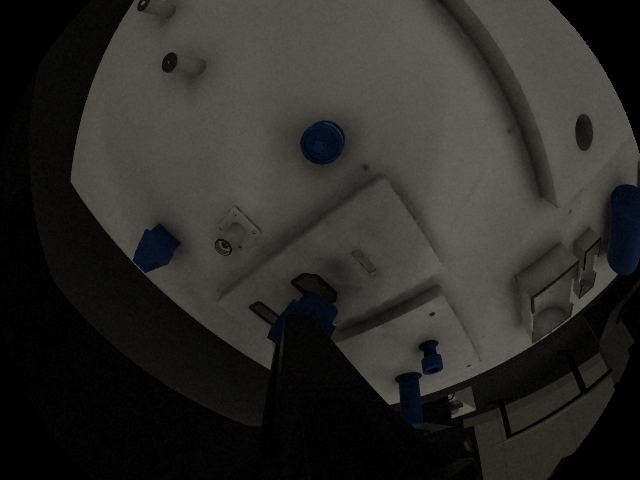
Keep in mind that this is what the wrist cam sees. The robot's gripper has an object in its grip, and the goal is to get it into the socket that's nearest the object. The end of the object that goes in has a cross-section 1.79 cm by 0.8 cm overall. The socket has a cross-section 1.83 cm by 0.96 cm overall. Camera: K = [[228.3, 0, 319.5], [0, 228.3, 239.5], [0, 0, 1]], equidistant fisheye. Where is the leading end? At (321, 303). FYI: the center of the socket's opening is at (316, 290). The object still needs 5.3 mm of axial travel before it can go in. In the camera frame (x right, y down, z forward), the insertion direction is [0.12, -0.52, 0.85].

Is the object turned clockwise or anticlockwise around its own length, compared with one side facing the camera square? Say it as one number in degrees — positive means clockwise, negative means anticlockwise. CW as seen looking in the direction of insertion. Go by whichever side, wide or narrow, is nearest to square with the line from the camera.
1
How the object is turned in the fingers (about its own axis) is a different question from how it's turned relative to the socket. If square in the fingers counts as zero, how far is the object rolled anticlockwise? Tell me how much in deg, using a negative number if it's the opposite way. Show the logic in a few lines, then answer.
Across its leading end, its midline runs from (305, 292) to (337, 313)
Square in the fingers, that would run from (305, 293) to (337, 313)
So it's rolled about 2° clockwise
Answer: -2
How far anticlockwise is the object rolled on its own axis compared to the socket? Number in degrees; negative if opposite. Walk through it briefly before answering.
Across its leading end, its midline runs from (305, 292) to (337, 313)
Matched to the socket, that would run from (309, 289) to (332, 316)
So it's rolled about 24° anticlockwise
Answer: 24
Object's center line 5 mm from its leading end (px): (316, 310)
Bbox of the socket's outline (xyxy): [296, 277, 331, 304]
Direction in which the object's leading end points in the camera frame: [0.43, -0.45, 0.78]
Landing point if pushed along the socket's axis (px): (322, 295)
